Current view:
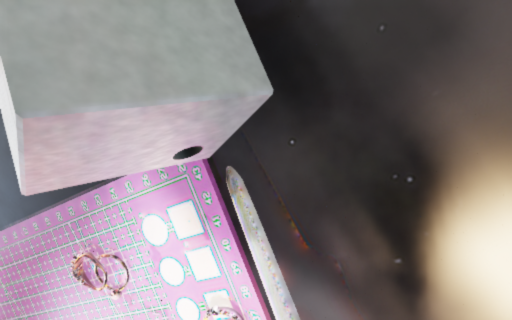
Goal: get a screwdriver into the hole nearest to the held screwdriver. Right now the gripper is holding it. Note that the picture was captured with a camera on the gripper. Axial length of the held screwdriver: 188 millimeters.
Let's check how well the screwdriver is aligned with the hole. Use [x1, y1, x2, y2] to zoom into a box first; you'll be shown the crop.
[110, 80, 340, 310]
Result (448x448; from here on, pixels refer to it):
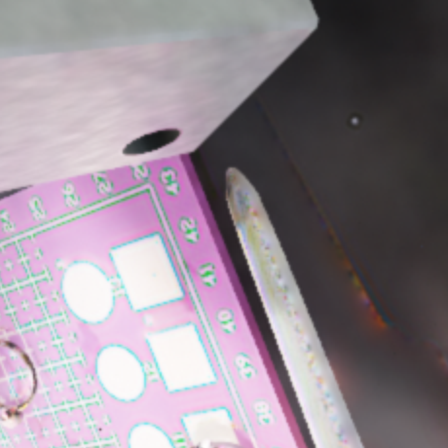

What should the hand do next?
Swing the screwdriver's back end 10.7° farther from the camera, pivoting on its leading end. Move the screwdriver 7.9 mm left. Then slide it straight in.

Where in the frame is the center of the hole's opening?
(151, 142)

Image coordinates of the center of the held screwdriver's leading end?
(231, 168)

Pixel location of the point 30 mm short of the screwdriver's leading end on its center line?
(323, 417)

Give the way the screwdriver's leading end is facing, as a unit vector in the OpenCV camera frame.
[-0.35, -0.85, 0.39]

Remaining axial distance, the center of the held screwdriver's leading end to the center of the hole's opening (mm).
6.7 mm

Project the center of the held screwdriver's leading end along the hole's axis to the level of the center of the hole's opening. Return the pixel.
(211, 118)
